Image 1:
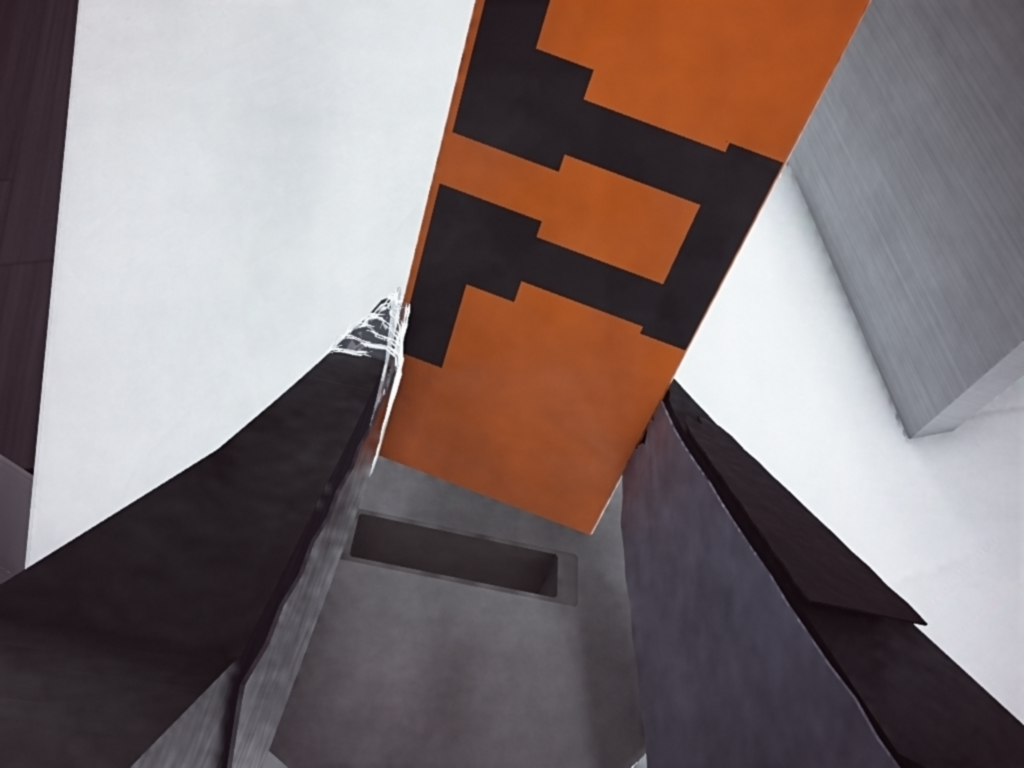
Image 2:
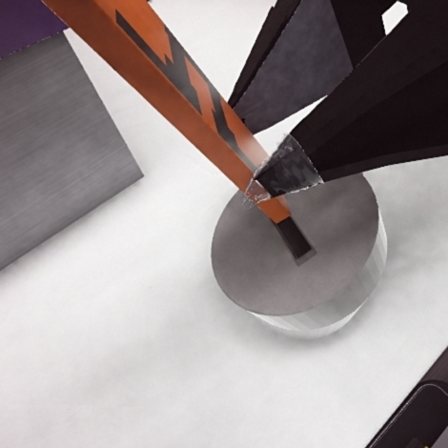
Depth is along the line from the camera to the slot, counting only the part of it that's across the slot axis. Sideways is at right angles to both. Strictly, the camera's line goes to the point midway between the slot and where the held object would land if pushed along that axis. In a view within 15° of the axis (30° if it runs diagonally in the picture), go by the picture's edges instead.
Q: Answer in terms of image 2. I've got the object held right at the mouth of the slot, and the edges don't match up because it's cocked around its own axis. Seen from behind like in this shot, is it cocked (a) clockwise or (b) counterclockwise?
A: a
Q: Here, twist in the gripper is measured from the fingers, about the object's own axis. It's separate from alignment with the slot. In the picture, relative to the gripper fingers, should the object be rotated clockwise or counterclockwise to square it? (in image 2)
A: It should be rotated counterclockwise.
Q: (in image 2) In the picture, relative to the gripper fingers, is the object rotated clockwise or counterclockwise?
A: It's rotated clockwise.
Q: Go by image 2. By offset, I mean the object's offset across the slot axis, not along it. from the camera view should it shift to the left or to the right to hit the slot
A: to the left
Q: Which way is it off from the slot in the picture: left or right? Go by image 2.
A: Right
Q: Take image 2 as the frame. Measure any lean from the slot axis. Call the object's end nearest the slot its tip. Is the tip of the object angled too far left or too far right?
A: Too far right
